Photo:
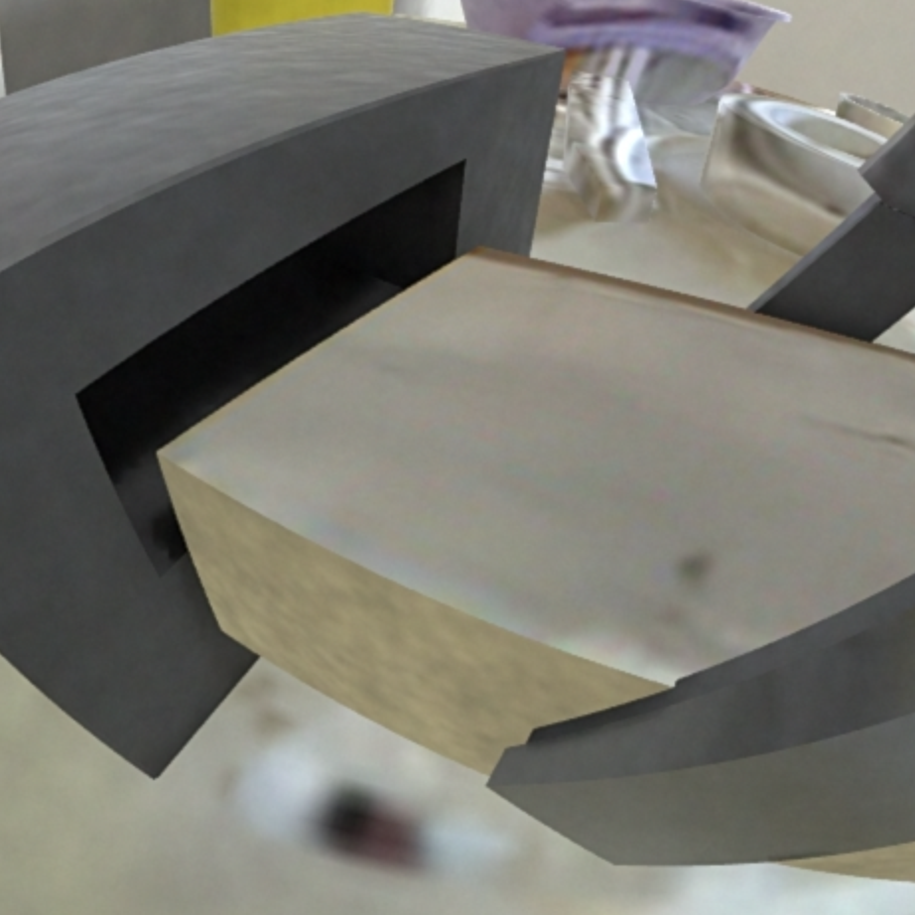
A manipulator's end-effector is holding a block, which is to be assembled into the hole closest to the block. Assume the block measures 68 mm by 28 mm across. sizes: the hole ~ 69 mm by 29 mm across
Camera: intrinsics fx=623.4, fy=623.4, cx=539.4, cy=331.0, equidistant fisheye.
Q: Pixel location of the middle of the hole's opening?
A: (325, 335)
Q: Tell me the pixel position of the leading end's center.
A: (365, 407)
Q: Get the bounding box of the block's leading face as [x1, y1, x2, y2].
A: [156, 246, 479, 630]
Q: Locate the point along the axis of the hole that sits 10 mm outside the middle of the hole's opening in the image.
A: (386, 364)
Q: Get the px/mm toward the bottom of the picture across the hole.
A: 7.7
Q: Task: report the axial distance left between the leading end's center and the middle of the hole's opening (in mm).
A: 4.7 mm
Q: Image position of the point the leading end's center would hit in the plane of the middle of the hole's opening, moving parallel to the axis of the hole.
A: (339, 394)
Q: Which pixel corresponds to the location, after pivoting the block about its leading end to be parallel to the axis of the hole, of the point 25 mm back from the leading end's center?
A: (524, 482)
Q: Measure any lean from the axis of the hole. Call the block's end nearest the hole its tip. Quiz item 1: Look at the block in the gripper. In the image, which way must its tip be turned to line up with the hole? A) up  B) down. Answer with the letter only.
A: A
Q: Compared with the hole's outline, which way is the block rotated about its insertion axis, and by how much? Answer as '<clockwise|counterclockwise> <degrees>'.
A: clockwise 6
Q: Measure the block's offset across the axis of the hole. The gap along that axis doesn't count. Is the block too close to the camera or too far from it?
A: Too far
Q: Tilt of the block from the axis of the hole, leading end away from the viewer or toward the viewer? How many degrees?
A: Away, 4 degrees
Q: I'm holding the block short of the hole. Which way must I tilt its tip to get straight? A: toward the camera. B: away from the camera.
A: A
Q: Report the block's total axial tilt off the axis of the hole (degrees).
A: 7 degrees
